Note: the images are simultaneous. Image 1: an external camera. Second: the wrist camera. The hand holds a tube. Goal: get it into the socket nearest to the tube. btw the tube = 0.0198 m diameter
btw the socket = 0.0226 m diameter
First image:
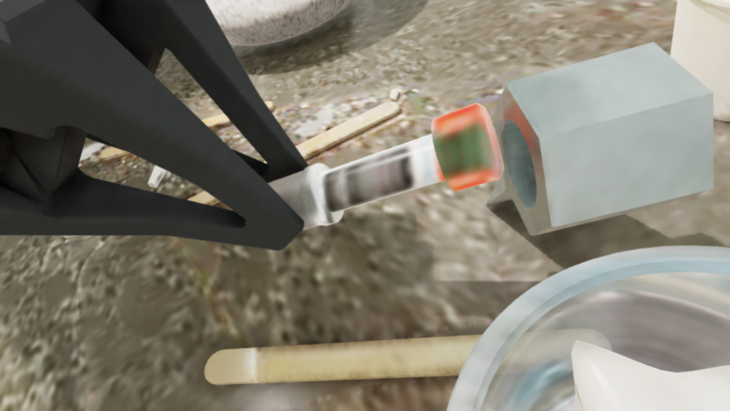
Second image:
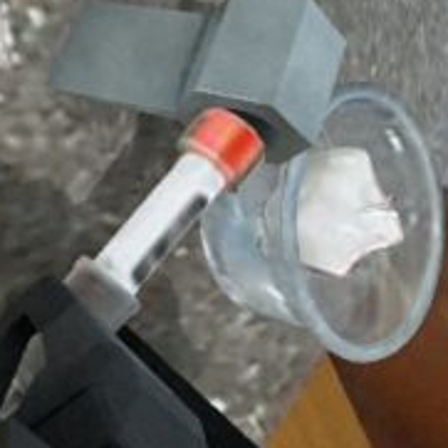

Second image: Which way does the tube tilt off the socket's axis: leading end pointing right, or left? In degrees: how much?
right, 19°

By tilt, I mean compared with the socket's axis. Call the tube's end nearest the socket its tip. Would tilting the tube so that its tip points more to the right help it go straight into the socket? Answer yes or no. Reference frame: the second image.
no

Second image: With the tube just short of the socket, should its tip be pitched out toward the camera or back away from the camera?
Back away from the camera

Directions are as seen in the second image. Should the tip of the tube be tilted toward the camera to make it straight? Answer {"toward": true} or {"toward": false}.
{"toward": false}

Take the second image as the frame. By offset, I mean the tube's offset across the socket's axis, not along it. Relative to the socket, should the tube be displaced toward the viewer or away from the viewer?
Away from the viewer
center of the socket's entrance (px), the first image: x=518, y=164
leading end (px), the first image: x=493, y=139
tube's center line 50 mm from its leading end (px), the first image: x=327, y=192
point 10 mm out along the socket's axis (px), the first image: x=478, y=174
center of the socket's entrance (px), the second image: x=240, y=130
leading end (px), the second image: x=236, y=130
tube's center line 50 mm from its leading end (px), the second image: x=112, y=279
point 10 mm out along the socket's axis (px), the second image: x=229, y=162
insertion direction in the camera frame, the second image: [0.35, -0.87, 0.34]
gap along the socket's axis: 4 mm
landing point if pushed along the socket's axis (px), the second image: x=241, y=117
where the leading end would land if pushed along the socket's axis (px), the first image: x=510, y=134
